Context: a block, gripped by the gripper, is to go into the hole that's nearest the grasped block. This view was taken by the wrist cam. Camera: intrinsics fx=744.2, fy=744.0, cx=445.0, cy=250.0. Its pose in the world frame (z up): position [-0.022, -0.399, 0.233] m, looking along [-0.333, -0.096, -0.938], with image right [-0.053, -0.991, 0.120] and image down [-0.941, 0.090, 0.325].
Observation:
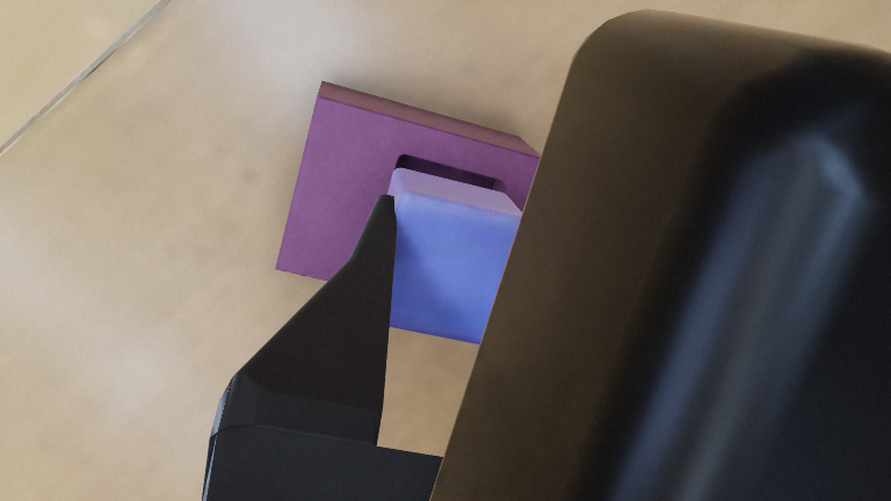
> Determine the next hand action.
Shift the block 1.8 mm right and 5.8 mm farther from the camera. Then slide it straight in.
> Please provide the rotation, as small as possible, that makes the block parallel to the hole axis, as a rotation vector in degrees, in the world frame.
[0, -1, 0]
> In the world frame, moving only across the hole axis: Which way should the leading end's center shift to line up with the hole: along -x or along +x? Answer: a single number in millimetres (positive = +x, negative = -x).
-5.1
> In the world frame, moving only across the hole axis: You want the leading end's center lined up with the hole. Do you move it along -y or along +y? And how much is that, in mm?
3.3 mm -y
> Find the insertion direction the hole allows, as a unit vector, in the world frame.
[0.00, 0.00, -1.00]
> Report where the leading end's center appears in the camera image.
(435, 237)
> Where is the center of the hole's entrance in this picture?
(438, 224)
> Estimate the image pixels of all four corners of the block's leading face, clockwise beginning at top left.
(394, 164), (507, 192), (474, 305), (364, 282)
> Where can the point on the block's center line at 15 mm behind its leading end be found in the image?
(443, 257)
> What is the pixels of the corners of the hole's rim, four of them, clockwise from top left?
(399, 152), (509, 182), (473, 290), (367, 265)
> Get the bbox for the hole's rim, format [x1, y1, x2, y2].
[367, 152, 509, 290]
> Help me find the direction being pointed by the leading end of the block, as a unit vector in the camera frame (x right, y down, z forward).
[-0.13, -0.30, 0.94]
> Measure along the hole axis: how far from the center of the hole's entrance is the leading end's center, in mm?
27.2 mm
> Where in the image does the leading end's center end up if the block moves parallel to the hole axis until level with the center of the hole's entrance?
(425, 207)
